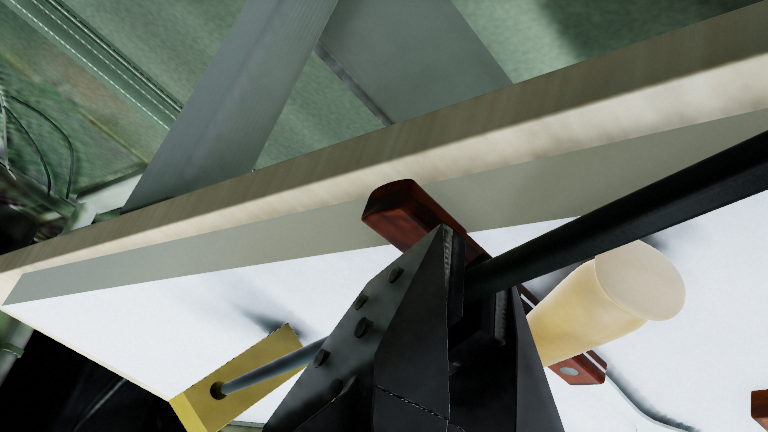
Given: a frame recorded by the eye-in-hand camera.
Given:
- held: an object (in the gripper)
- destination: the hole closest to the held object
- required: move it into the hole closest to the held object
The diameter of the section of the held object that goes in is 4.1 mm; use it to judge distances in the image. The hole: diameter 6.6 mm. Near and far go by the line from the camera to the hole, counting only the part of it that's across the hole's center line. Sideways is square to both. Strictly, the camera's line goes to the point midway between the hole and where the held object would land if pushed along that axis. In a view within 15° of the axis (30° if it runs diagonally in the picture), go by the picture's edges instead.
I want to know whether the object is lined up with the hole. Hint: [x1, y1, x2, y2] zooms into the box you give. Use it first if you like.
[180, 332, 280, 432]
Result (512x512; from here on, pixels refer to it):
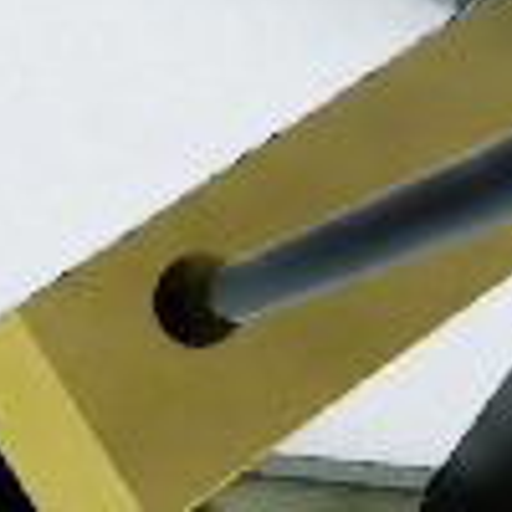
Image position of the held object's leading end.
(232,293)
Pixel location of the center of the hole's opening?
(199,299)
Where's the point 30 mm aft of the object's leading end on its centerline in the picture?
(409,219)
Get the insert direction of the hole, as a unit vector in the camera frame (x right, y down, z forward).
[-0.47, 0.35, 0.81]
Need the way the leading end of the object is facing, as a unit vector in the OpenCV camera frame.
[-0.53, 0.34, 0.78]
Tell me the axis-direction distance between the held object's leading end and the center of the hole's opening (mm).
13.9 mm
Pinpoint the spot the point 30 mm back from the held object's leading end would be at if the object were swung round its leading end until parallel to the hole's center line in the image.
(373,219)
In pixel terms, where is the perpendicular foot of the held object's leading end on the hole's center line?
(257,269)
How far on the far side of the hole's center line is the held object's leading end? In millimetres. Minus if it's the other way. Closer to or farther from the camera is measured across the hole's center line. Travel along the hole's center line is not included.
-2.2
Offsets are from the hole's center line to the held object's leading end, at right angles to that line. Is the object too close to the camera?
Yes.
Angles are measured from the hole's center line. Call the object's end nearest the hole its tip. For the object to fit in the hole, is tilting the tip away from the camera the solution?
Yes
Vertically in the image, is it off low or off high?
Low
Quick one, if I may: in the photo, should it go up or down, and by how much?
Up, 0.7 mm
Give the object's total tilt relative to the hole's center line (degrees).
4.3 degrees
